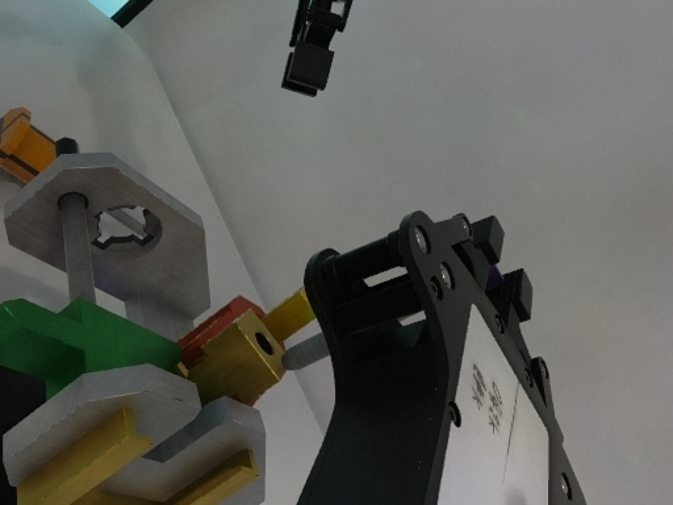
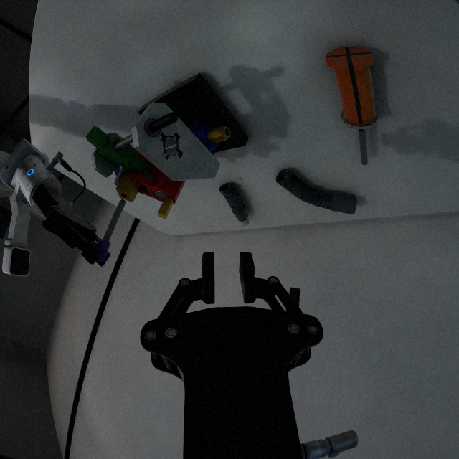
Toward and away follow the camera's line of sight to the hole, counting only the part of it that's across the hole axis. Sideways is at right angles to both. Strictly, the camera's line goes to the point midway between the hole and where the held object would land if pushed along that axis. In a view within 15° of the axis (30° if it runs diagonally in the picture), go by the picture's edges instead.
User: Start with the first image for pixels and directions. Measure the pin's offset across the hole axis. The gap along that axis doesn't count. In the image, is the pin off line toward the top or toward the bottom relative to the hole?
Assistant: Toward the bottom
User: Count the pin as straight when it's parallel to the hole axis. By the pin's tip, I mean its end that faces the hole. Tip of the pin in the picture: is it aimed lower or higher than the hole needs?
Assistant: higher
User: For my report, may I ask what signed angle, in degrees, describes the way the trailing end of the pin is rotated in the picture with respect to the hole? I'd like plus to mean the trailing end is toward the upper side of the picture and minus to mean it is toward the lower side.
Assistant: -9°
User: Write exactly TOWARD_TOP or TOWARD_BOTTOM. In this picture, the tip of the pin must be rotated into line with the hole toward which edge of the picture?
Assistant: TOWARD_BOTTOM
